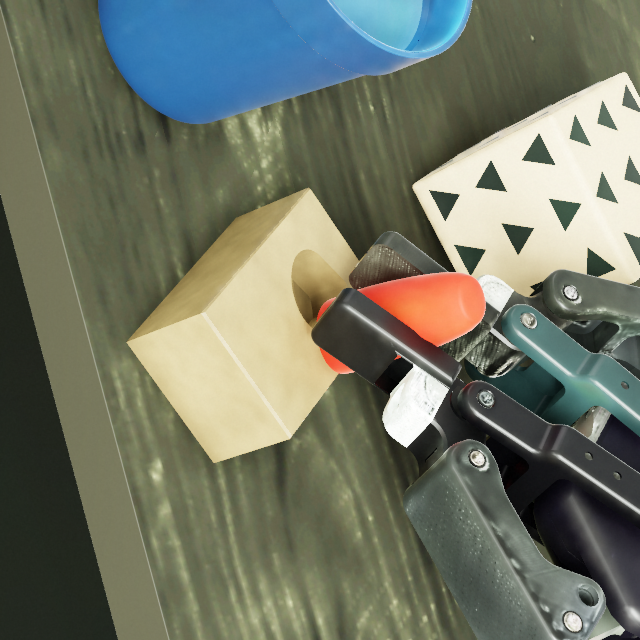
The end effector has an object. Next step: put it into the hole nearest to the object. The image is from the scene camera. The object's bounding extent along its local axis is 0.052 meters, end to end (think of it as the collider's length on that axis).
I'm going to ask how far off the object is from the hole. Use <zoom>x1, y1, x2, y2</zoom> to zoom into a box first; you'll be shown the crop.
<zoom>250, 210, 580, 540</zoom>
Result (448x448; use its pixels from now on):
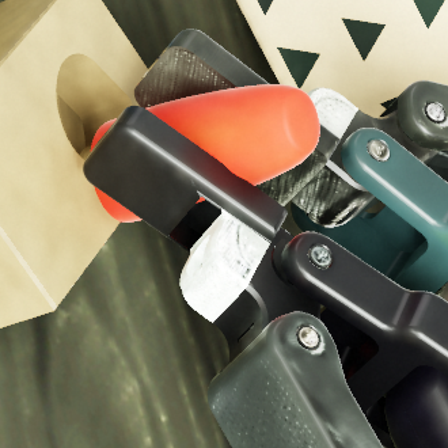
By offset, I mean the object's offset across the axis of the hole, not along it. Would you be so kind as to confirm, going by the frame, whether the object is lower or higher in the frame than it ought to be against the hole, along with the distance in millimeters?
Lower, 13.9 mm
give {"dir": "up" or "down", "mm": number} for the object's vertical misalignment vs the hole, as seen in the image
{"dir": "down", "mm": 13.9}
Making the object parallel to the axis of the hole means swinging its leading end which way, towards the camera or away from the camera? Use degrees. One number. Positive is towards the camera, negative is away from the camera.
5
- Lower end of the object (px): (125, 172)
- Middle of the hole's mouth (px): (94, 110)
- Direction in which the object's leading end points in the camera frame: [-0.68, 0.20, 0.71]
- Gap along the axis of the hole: 1.1 mm
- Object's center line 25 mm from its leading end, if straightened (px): (217, 139)
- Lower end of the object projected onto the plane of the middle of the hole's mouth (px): (121, 173)
